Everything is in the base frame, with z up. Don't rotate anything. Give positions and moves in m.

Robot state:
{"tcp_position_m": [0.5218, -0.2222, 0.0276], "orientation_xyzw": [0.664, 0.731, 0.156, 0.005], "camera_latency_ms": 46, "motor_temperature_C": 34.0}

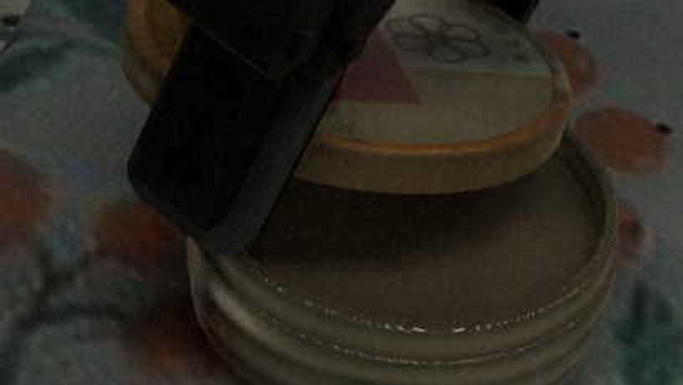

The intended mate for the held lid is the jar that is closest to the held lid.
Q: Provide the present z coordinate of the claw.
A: 0.0276 m

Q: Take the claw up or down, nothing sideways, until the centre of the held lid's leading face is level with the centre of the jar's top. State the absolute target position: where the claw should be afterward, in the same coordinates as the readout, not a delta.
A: [0.5218, -0.2222, 0.0142]
